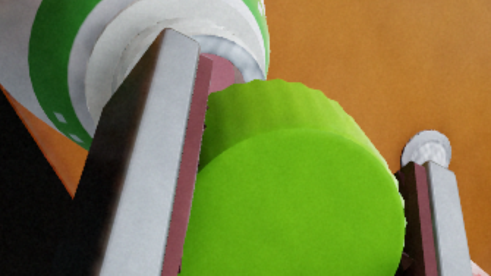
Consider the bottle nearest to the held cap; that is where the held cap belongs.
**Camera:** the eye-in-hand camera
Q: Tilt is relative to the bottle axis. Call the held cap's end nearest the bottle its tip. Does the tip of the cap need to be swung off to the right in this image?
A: No.

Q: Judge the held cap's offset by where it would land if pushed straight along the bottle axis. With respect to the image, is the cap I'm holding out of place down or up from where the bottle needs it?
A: down

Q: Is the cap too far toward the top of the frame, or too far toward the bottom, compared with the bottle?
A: Too far toward the bottom
